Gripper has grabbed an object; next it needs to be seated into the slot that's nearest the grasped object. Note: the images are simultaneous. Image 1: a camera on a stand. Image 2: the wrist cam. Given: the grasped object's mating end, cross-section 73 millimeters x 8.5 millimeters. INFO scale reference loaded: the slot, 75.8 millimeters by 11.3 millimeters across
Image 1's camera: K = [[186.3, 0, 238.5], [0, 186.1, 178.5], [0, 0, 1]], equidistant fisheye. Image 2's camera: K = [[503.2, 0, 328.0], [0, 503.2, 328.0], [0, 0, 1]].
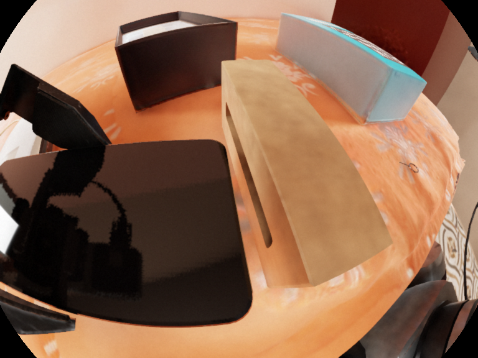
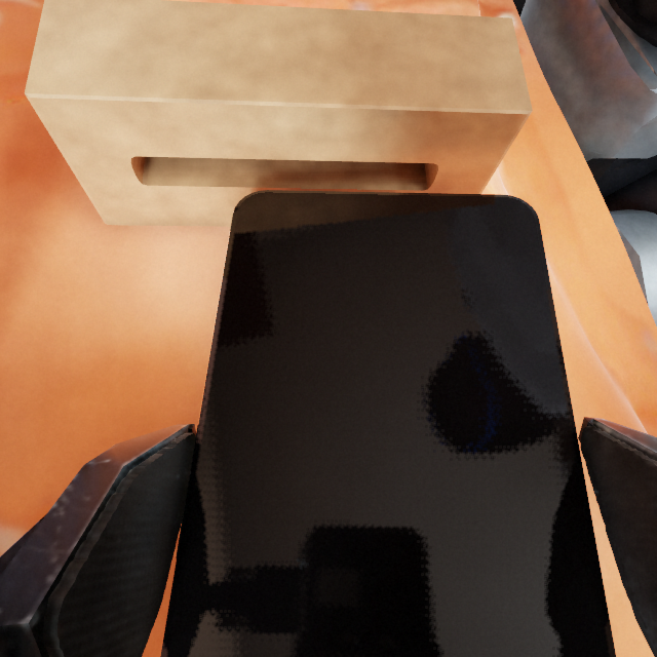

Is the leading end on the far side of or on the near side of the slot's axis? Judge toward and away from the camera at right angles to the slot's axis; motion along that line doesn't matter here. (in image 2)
far side

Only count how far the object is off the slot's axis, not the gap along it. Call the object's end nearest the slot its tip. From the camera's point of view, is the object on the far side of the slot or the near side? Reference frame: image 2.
The far side

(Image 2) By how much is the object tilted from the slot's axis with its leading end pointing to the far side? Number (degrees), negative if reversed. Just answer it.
6

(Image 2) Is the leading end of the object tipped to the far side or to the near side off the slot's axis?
far side

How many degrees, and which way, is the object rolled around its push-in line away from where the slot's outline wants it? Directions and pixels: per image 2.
6° counterclockwise.

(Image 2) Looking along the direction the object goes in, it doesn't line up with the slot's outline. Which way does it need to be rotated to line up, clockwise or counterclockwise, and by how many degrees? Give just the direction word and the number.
clockwise 6

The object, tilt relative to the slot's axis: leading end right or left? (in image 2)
right

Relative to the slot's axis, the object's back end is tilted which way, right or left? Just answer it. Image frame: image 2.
left

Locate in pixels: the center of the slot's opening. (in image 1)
(242, 159)

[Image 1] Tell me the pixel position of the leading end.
(236, 211)

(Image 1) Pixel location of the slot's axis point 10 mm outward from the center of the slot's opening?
(219, 163)

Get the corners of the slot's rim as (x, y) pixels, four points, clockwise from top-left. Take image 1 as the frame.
(225, 100), (273, 242), (266, 249), (225, 116)

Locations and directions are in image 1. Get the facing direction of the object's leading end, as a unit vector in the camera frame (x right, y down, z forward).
[0.98, -0.04, 0.20]

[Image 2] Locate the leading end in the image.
(382, 200)

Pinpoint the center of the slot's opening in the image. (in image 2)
(288, 174)

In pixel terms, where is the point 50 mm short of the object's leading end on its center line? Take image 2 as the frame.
(383, 392)

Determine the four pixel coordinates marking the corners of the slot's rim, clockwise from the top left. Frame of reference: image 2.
(127, 156), (441, 163), (429, 190), (140, 185)

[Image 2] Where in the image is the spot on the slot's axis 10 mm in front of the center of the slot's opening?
(289, 208)

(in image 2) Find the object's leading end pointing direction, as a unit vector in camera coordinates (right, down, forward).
[0.05, -0.90, 0.44]

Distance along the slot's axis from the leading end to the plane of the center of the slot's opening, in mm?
8 mm

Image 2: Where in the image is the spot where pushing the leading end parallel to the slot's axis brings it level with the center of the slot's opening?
(380, 173)

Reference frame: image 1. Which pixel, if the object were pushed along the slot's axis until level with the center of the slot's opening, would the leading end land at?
(258, 207)

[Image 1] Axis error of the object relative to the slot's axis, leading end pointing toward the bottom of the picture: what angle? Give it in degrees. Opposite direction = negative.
7

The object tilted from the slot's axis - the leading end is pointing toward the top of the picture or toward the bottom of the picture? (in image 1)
down

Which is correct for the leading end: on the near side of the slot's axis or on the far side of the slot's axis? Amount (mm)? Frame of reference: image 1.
near side, 13 mm
